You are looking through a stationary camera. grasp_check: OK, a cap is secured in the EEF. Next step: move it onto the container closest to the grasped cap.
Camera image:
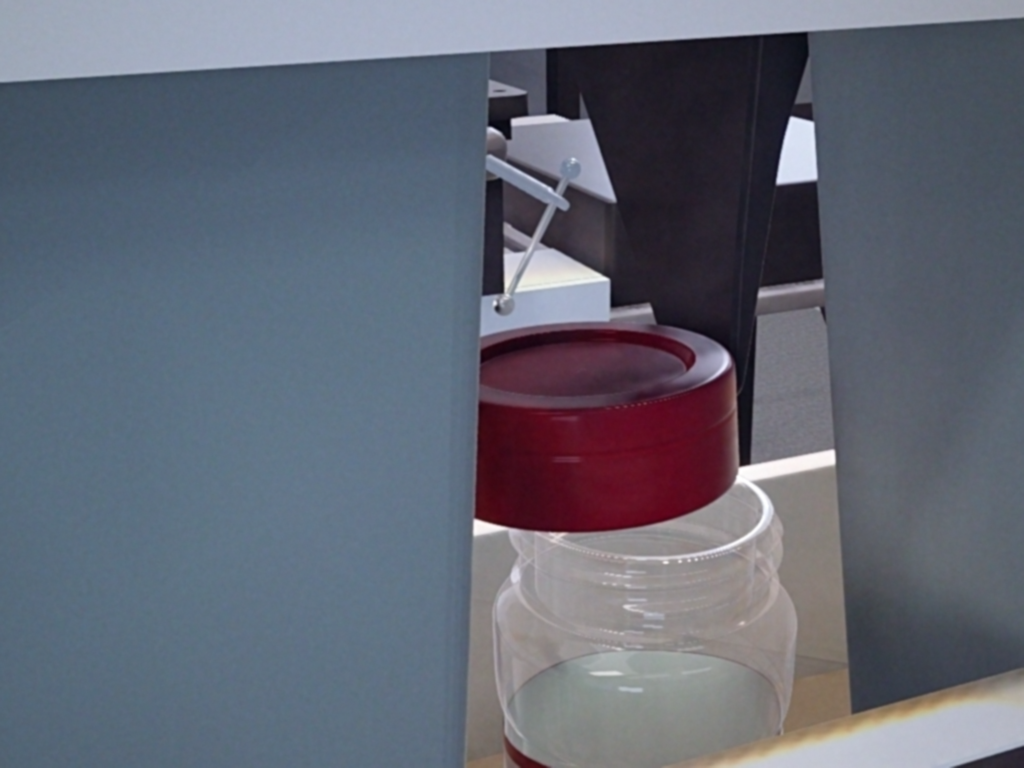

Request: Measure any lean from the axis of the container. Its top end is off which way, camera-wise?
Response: Away from the camera.

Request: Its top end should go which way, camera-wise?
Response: Toward the camera.

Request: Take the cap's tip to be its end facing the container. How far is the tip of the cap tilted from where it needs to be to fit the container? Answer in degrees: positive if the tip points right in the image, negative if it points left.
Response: +2°

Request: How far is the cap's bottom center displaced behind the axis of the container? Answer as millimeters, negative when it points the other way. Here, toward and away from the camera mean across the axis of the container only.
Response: 2.0
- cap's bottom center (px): [583, 471]
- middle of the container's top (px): [646, 503]
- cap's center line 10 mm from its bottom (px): [580, 406]
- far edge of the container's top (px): [643, 453]
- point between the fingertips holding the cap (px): [593, 434]
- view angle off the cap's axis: 69 degrees
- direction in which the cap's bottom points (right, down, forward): [0.06, 0.95, 0.30]
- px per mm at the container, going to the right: 6.9
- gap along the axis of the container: 4.1 mm
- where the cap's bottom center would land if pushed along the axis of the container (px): [583, 497]
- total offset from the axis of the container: 9.3 mm
